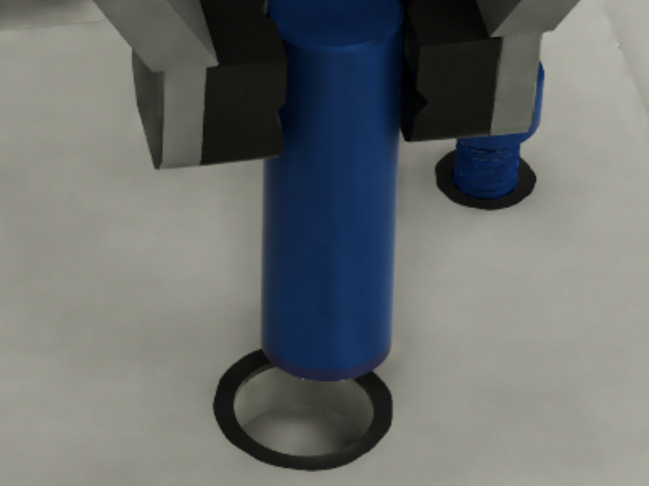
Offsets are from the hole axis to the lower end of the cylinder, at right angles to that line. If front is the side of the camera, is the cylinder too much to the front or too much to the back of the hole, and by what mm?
Too much to the back, 5.3 mm.
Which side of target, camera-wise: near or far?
Far.
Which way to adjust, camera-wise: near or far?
Near.
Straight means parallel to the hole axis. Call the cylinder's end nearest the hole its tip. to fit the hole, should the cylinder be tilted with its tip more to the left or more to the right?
left
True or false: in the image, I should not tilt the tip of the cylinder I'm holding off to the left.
False
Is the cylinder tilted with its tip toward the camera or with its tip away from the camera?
It's tilted 5° with its tip toward the camera.
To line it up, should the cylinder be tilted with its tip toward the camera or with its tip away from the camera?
Tilt it 5° with its tip away from the camera.
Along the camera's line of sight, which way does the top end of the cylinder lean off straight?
Away from the camera
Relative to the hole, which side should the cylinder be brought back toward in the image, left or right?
Left
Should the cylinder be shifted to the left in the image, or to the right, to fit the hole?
It should be shifted to the left.
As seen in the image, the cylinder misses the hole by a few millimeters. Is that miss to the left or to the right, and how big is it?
To the right, 2.2 mm
